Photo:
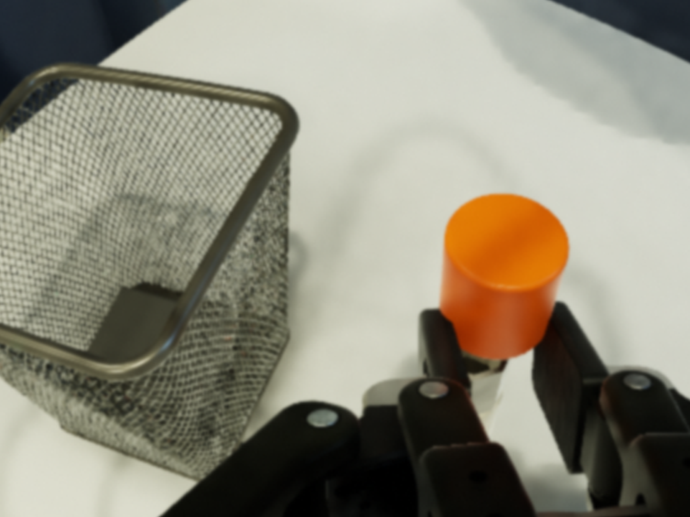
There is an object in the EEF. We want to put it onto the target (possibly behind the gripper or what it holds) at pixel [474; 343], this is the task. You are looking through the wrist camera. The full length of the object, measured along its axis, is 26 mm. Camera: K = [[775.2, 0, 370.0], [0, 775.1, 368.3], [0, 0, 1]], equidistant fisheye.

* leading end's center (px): [493, 313]
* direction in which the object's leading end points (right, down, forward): [0.03, 0.49, 0.87]
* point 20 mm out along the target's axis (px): [481, 295]
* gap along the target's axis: 12 mm
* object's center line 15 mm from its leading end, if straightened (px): [501, 274]
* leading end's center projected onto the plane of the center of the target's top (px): [488, 342]
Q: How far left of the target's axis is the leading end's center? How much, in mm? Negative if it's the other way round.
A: -3
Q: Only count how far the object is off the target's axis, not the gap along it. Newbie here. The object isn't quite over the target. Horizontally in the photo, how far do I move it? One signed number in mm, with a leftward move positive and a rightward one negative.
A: +3 mm
